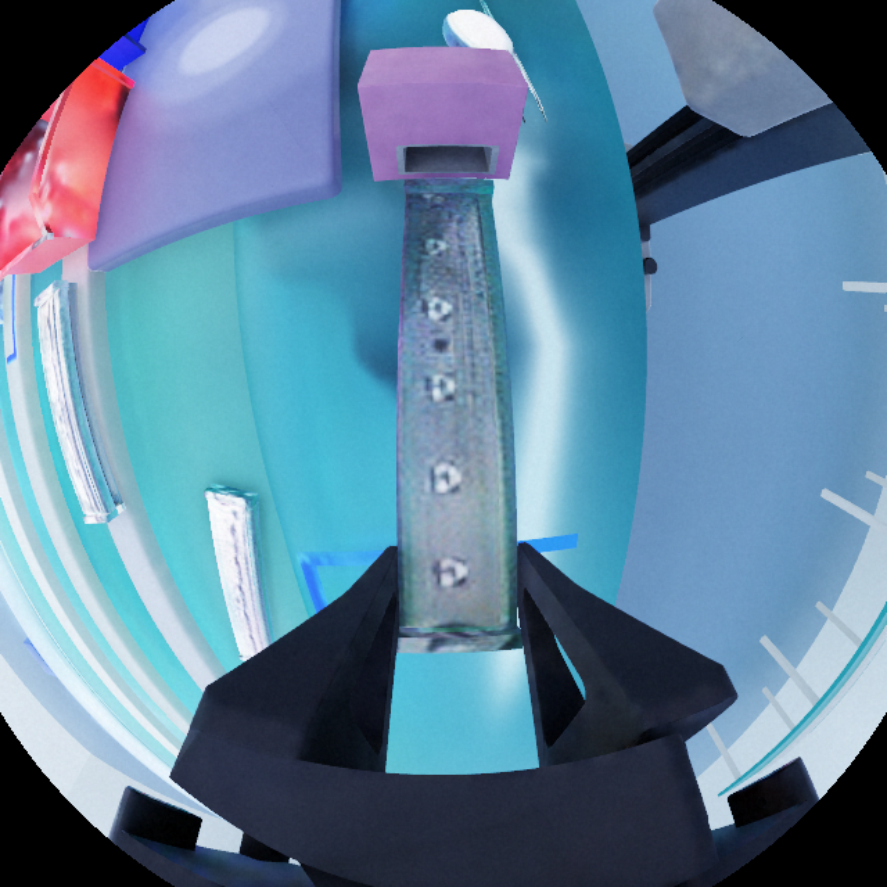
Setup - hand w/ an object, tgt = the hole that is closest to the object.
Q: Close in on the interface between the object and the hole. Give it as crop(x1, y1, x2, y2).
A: crop(190, 130, 610, 550)
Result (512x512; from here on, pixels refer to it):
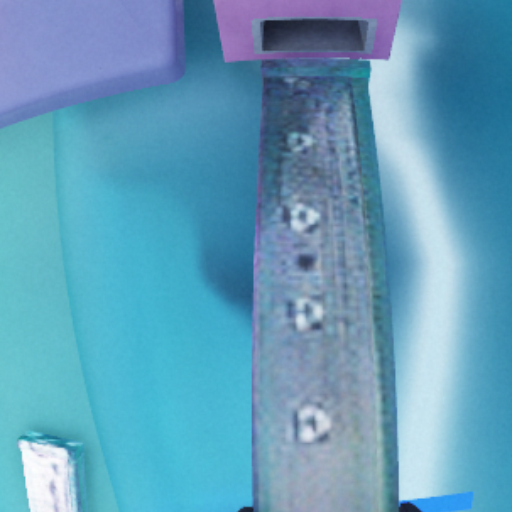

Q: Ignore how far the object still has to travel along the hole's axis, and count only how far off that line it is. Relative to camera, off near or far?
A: Far

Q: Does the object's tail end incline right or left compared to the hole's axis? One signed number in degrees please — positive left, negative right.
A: 1.2

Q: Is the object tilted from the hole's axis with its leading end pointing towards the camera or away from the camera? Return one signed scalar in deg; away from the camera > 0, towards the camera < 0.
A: 0.4
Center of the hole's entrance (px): (314, 34)
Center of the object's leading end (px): (315, 70)
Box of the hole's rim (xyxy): [259, 20, 368, 51]
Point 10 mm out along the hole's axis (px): (315, 48)
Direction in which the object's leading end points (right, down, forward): [-0.01, -0.99, 0.16]
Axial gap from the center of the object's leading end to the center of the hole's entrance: 21.1 mm
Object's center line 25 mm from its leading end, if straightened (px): (318, 114)
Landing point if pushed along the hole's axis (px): (313, 40)
